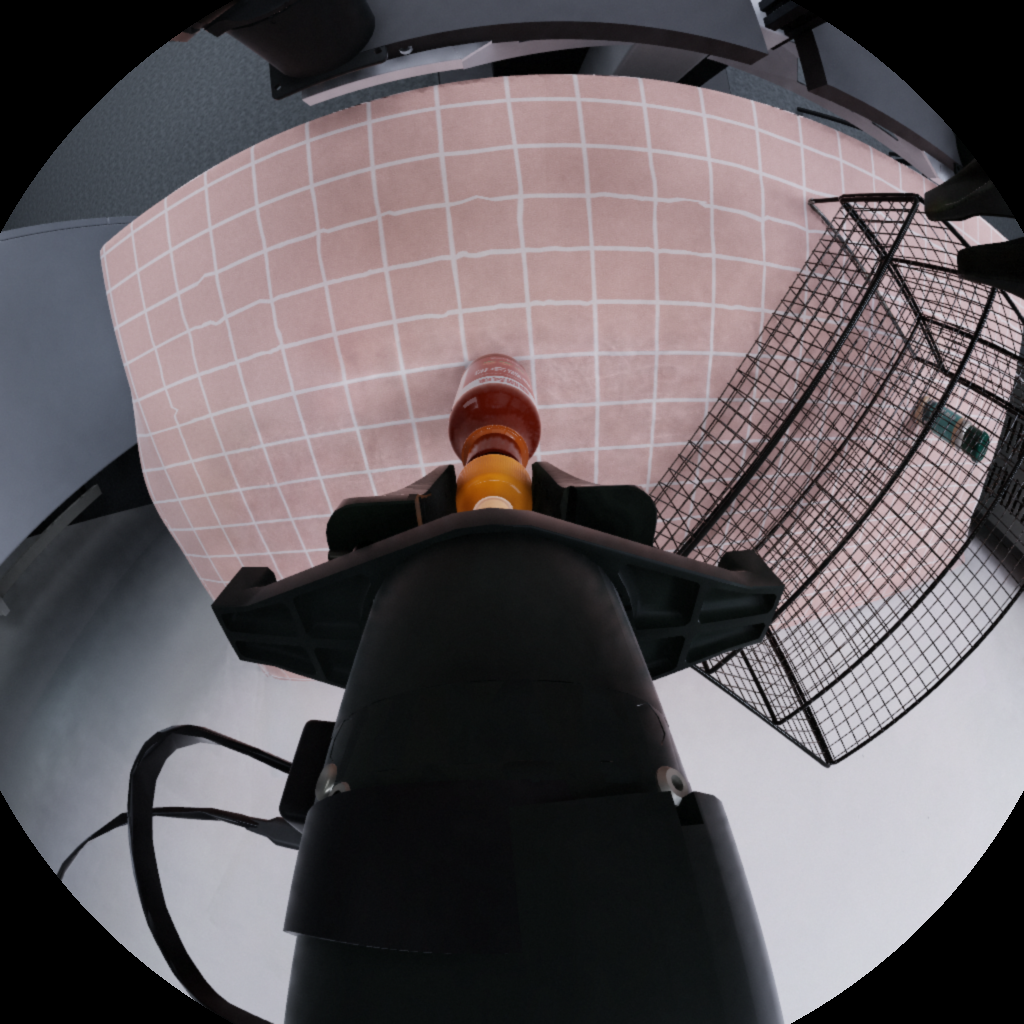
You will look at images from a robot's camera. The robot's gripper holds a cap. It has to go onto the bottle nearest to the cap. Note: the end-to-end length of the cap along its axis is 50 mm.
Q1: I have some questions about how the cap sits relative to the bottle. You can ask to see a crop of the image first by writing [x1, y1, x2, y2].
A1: [450, 440, 580, 570]
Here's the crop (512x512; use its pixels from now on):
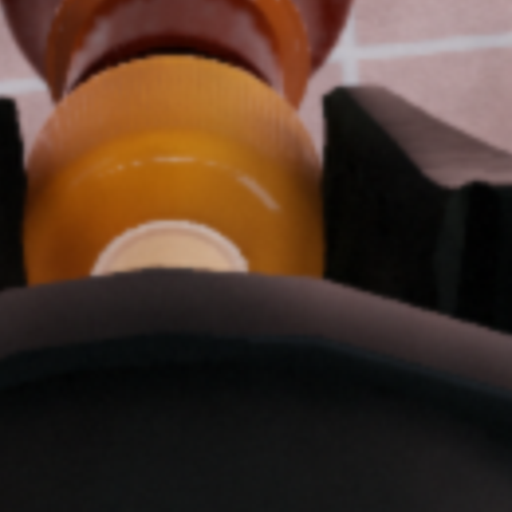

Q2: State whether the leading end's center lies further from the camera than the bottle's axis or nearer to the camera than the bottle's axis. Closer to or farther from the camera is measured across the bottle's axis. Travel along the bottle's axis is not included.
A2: further

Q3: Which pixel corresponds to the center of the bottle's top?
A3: (172, 136)

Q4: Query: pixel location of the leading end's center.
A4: (173, 193)

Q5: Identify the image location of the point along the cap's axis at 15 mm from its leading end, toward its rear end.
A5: (174, 259)

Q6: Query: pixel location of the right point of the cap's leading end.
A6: (322, 195)

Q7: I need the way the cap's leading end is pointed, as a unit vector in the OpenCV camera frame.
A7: [-0.05, -0.49, 0.87]

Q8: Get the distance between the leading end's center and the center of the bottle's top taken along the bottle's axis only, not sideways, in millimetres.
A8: 4 mm

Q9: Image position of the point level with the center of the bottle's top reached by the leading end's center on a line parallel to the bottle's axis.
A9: (173, 172)

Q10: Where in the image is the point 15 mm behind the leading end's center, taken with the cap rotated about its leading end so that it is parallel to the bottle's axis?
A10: (172, 269)
